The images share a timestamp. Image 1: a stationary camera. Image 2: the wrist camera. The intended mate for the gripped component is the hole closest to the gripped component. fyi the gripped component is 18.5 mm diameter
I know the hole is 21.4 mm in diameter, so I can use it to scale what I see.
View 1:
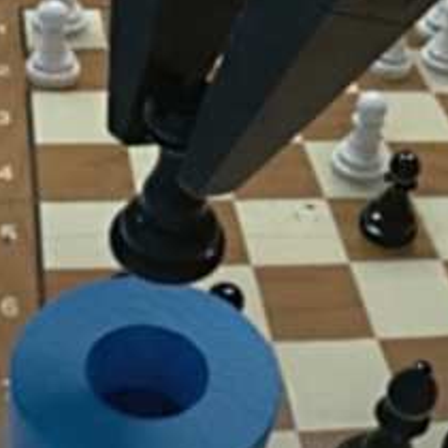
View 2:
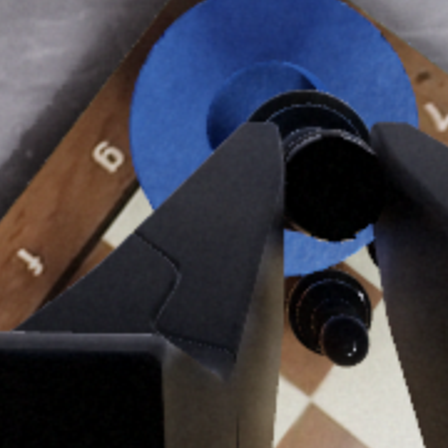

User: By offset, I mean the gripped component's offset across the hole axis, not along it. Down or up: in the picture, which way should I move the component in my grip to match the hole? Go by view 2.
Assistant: up
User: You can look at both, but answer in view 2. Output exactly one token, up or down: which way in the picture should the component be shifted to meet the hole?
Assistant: up
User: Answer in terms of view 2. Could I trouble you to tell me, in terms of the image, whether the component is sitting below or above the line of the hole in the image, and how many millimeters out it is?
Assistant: Below, 2.3 mm
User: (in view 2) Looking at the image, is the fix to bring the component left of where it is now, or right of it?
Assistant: The fix is to bring it left.
